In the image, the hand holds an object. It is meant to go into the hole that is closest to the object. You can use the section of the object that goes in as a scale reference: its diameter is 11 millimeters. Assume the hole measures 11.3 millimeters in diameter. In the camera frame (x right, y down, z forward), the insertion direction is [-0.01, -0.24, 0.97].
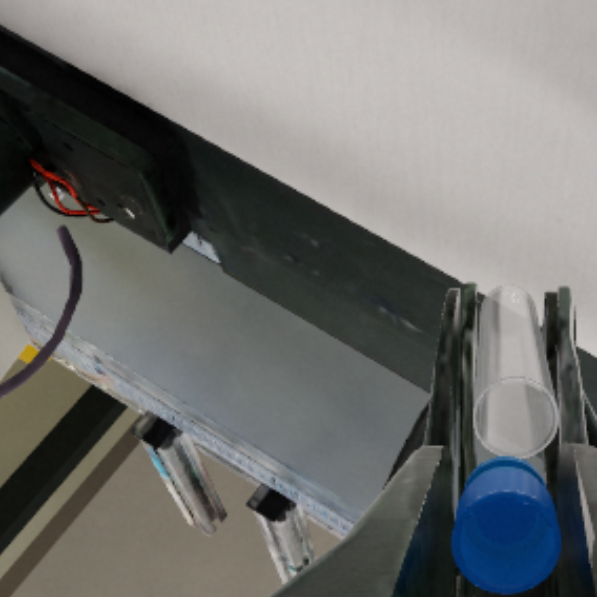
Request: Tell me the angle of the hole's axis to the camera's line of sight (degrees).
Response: 18

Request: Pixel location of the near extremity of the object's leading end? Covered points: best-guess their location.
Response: [503, 452]

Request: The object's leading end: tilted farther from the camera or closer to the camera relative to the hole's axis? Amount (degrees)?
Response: 0°

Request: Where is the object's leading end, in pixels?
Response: [505, 491]

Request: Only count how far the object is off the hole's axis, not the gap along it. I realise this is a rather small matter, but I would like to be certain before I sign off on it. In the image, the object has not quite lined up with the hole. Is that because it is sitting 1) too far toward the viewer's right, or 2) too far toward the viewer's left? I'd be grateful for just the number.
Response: 2

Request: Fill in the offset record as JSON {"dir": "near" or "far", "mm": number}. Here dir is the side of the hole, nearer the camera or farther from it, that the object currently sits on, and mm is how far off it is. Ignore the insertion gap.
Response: {"dir": "far", "mm": 6.4}

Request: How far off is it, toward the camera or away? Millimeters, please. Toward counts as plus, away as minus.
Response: -6.4 mm

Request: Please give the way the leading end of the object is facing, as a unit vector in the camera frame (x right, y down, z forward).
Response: [-0.01, -0.24, 0.97]

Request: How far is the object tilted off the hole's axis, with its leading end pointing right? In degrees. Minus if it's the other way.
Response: 0

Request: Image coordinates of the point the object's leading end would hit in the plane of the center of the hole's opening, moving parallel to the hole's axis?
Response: [504, 462]

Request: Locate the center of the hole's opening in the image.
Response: [515, 418]

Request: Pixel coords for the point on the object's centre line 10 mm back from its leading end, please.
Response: [505, 521]

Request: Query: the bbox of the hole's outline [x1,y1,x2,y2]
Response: [475, 379, 556, 456]
